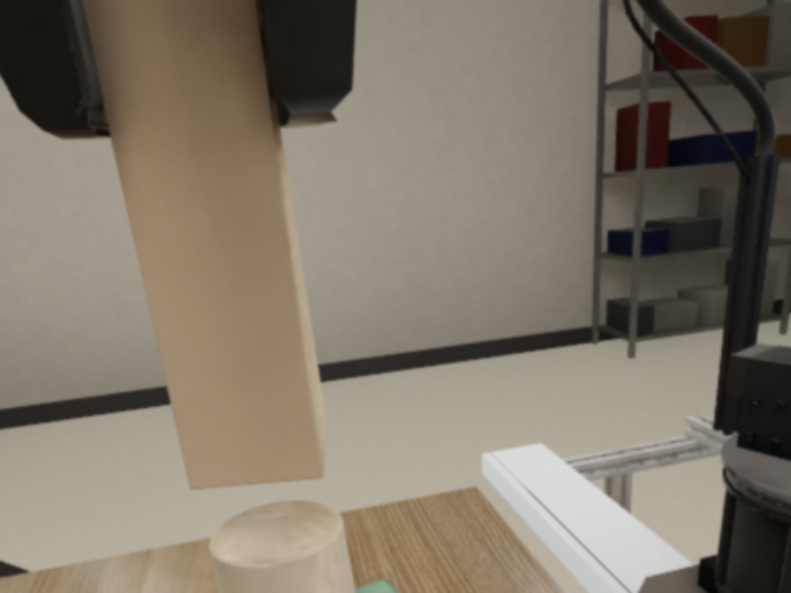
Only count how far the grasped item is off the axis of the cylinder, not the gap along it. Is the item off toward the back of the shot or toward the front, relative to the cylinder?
Toward the back

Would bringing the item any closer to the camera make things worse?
No

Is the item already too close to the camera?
No

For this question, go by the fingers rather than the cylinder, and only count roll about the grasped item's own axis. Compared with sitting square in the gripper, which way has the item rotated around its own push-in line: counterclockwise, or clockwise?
It has rotated clockwise, by 13 degrees.

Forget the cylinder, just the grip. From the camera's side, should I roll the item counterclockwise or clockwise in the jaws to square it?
counterclockwise

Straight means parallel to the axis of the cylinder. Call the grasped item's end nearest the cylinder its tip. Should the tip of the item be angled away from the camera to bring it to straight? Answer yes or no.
no
